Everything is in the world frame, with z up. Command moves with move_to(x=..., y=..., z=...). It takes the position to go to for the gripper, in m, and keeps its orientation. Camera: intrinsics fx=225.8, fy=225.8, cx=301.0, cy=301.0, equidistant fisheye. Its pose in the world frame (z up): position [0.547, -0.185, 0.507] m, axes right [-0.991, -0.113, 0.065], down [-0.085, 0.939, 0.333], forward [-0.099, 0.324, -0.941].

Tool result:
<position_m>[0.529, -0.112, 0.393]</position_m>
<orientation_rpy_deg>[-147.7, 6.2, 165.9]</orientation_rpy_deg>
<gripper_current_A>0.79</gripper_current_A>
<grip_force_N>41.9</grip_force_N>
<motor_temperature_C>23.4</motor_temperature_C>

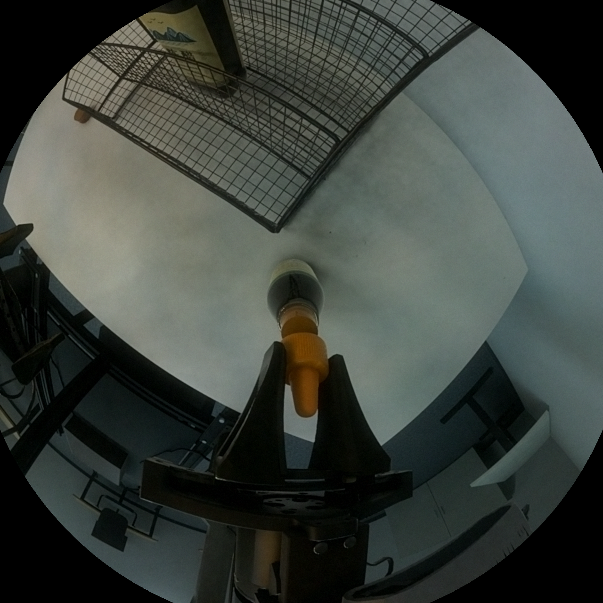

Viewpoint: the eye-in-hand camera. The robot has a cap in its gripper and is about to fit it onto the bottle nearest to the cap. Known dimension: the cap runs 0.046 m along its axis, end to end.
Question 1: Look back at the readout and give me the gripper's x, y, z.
[0.529, -0.112, 0.393]
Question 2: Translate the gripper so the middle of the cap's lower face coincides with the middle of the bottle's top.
move_to(x=0.530, y=-0.116, z=0.379)
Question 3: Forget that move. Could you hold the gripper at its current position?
move_to(x=0.529, y=-0.112, z=0.393)
